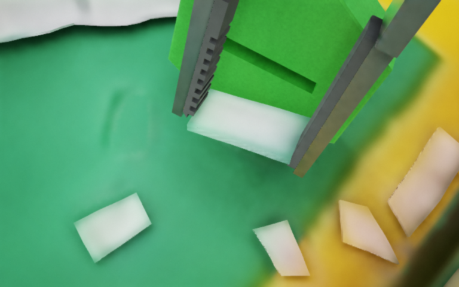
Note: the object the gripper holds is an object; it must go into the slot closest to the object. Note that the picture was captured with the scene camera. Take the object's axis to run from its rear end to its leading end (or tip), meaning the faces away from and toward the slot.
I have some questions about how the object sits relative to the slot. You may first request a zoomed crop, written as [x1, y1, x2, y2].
[180, 0, 370, 190]
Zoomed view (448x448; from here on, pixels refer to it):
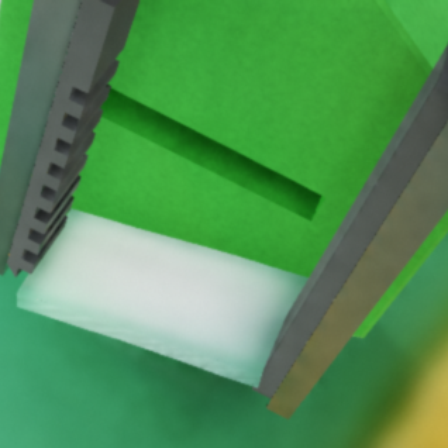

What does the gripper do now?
Twist the object 13.2° clockwise, as seen from its rear end. Shift the object 4.5 mm to the left. Then slide it straight in.

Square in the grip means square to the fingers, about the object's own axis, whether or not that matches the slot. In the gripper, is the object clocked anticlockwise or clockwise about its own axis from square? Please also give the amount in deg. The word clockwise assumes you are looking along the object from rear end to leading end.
11.7° anticlockwise
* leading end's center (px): [187, 246]
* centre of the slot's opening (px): [206, 152]
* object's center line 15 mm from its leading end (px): [152, 313]
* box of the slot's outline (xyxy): [89, 82, 326, 222]
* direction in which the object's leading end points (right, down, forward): [0.37, -0.69, 0.62]
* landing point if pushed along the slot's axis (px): [231, 163]
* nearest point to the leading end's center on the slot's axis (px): [160, 234]
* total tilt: 1.0°
